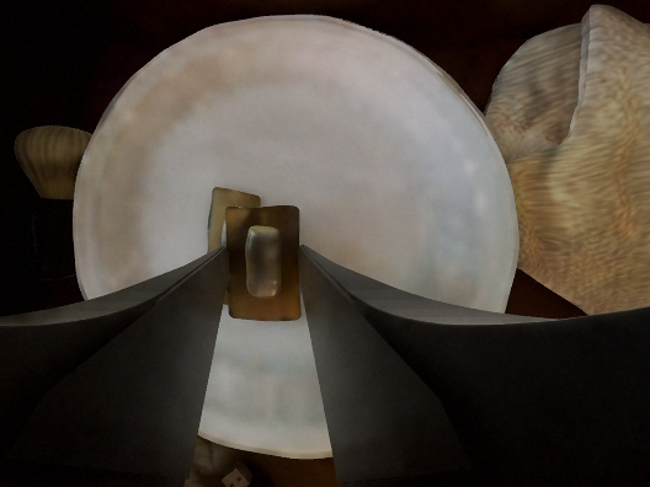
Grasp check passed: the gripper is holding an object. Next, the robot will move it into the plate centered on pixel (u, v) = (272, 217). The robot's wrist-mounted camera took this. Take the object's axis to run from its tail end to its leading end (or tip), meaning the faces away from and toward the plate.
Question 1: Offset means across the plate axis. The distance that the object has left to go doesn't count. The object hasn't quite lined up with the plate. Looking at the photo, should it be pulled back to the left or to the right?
It should be pulled back to the right.
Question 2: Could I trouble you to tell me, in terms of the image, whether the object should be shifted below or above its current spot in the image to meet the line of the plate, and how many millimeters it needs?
Above, 23.2 mm
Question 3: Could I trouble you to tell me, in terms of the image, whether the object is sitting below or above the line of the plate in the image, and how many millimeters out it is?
Below, 23.2 mm
